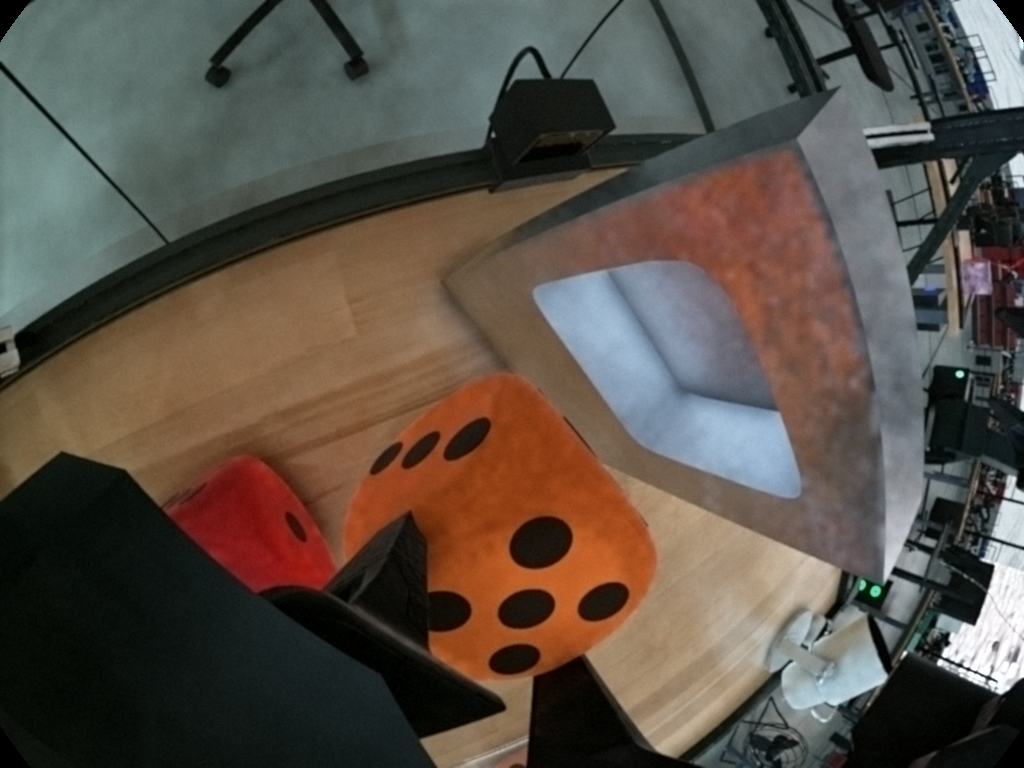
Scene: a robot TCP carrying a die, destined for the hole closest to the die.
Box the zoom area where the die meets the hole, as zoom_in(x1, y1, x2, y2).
zoom_in(330, 130, 920, 720)
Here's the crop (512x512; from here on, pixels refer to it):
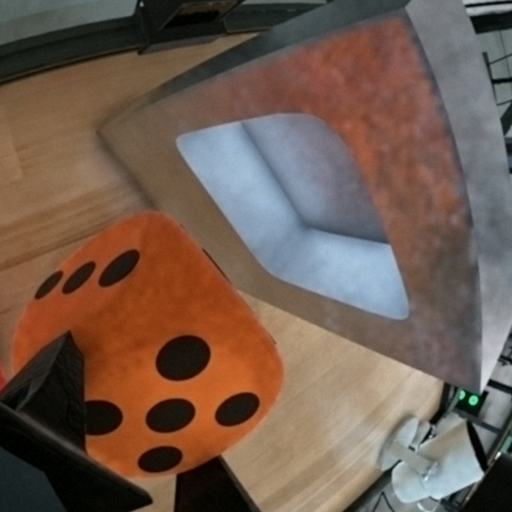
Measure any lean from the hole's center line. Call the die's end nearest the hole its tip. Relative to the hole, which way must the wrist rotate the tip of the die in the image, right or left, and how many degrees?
Left, 9 degrees
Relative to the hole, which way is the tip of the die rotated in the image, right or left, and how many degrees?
Right, 9 degrees
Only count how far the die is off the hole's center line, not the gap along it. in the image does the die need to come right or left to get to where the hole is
right
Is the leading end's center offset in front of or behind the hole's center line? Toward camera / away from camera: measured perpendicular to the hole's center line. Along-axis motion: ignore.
behind
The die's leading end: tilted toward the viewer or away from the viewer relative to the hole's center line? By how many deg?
toward, 11°
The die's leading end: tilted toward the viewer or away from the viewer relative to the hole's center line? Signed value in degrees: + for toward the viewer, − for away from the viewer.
11
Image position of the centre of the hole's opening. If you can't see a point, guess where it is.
[287, 223]
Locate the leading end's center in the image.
[227, 283]
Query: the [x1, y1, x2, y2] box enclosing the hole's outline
[167, 104, 415, 327]
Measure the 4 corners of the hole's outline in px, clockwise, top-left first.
[167, 136], [328, 104], [415, 327], [266, 274]
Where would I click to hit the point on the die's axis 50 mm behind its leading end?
[130, 357]
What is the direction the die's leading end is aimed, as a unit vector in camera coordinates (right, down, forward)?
[0.78, -0.62, -0.01]
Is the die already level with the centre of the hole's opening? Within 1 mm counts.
no
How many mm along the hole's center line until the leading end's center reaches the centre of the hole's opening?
24.1 mm
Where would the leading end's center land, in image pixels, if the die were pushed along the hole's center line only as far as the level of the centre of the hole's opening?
[265, 241]
